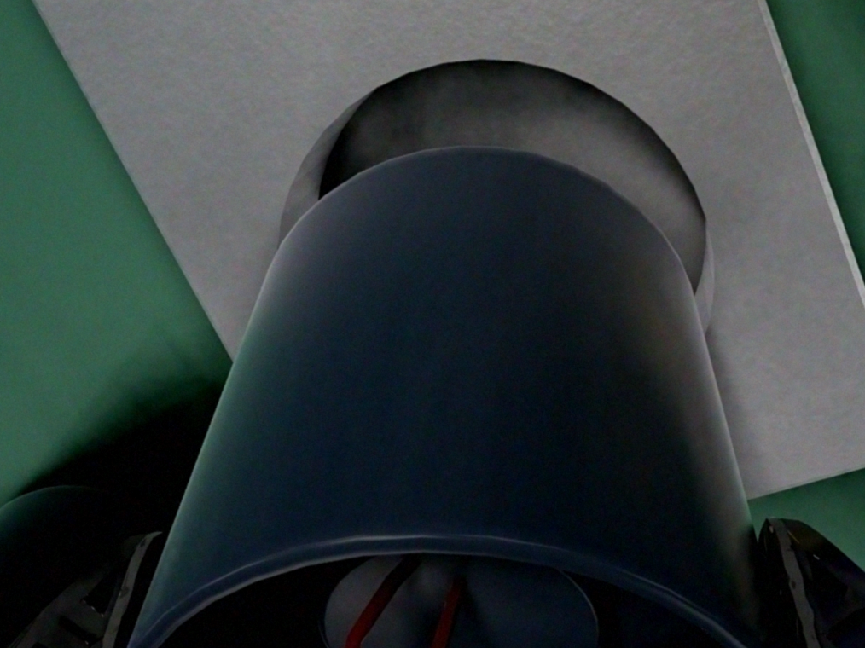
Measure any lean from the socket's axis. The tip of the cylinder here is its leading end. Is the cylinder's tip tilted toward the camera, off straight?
Yes.
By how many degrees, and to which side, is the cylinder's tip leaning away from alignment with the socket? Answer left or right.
10 degrees, left
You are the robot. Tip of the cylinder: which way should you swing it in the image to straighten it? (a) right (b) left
a
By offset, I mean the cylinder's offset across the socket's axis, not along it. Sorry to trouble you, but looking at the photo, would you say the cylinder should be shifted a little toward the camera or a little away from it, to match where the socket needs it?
toward
